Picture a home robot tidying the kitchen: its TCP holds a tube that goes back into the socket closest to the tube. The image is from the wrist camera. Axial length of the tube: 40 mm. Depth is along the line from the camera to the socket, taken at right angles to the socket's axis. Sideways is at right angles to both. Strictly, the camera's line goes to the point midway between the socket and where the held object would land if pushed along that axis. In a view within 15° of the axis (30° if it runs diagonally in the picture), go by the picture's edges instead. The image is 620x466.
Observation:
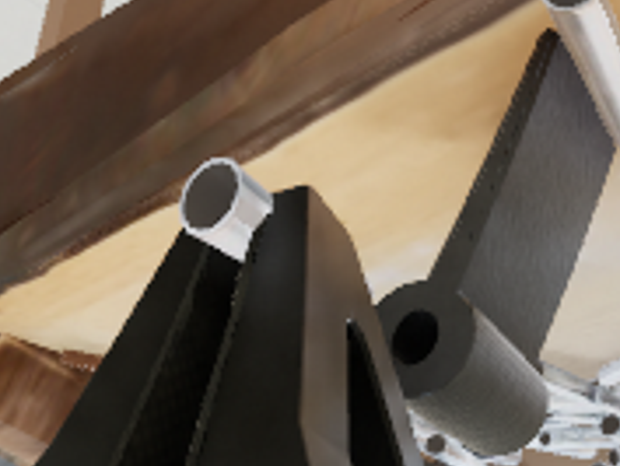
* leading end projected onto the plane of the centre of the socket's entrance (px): [389, 325]
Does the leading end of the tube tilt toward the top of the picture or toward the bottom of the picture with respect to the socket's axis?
up
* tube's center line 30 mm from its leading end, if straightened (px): [233, 197]
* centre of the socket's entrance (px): [414, 337]
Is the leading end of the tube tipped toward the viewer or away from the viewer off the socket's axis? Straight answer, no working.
away
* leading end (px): [355, 298]
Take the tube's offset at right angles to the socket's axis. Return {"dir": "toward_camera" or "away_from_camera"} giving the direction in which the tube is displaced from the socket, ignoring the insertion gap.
{"dir": "away_from_camera"}
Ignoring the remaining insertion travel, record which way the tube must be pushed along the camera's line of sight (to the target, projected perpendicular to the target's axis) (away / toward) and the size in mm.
Toward, 4.7 mm
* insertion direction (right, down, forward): [0.57, 0.56, 0.61]
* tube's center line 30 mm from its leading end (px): [254, 227]
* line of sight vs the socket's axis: 31.2°
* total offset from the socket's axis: 0.48 cm
